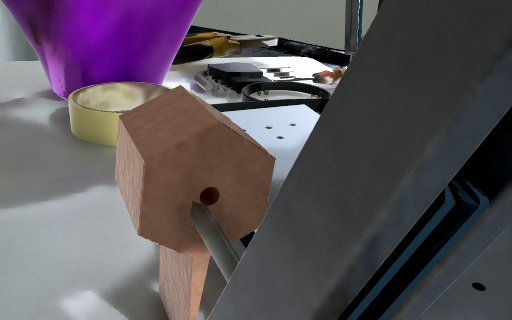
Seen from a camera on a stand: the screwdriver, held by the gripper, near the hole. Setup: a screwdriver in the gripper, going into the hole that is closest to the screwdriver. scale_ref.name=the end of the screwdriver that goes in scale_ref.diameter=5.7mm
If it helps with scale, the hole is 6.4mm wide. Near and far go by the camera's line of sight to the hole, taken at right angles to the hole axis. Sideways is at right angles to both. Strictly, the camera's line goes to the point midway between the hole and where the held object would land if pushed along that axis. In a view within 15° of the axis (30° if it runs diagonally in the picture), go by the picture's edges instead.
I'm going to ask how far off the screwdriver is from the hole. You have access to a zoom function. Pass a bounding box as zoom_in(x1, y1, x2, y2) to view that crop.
zoom_in(120, 140, 230, 250)
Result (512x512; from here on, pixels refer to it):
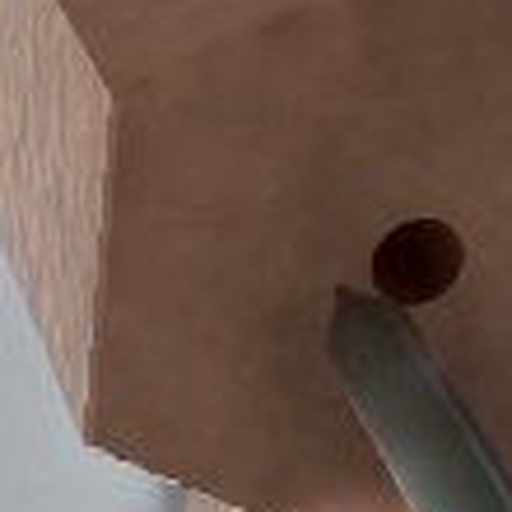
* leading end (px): (336, 284)
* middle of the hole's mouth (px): (417, 262)
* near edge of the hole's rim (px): (394, 228)
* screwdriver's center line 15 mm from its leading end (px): (413, 413)
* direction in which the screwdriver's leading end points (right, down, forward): [-0.40, -0.42, 0.82]
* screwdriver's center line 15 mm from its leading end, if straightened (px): (416, 405)
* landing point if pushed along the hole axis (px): (316, 253)
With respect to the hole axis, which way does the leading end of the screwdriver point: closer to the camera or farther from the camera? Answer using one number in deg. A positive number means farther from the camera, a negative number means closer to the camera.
-1
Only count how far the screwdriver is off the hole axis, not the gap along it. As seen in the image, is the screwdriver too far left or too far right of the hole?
Too far left
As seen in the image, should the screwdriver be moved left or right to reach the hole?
Right
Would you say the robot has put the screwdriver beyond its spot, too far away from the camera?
No
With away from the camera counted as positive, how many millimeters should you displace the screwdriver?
5.1 mm
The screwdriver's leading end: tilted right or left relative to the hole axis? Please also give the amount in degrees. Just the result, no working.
1° right
